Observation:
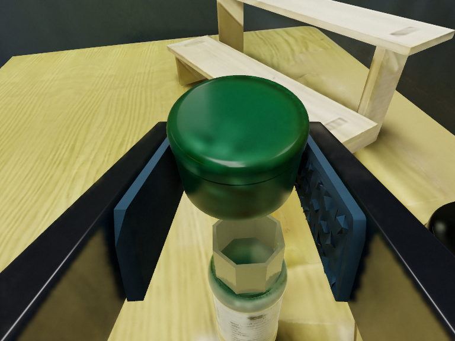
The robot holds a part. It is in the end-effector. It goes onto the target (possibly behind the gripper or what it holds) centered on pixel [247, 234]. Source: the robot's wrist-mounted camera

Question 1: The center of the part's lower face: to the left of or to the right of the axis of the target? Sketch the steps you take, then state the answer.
Leading end at [238, 172], target at [247, 234]
Gap along the axis ≈ 33.1 mm
Pushed straight on, it lands at [239, 235]
Its miss has a component of 7.8 px left
Scale that way ≈ 2.61 px/mm
Offset = 7.8 / 2.61 = 3.0 mm
Answer: Left
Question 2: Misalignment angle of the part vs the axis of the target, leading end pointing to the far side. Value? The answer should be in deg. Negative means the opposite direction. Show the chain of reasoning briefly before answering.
Leading end at [238, 172]
20 mm back along its center line: [237, 123]
If it were straight, that would be at [236, 115]
The difference has a component of 7.1 px to the near side
At about 2.15 px/mm, that's 7.1 / 2.15 = 3.3 mm
Its upper end leans asin(3.3 / 20) = 9° that way, so its leading end points to the far side
Answer: 9
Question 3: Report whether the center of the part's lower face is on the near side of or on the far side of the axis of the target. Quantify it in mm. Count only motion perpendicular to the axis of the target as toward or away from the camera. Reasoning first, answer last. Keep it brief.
Leading end at [238, 172], target at [247, 234]
Gap along the axis ≈ 33.1 mm
Pushed straight on, it lands at [239, 235]
Its miss has a component of 0.5 px to the near side
Scale that way ≈ 2.19 px/mm
Offset = 0.5 / 2.19 = 0.2 mm
Answer: Near side, 0.2 mm
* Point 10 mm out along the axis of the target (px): [247, 218]
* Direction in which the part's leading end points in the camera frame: [0.04, 0.61, 0.79]
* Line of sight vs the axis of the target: 35°
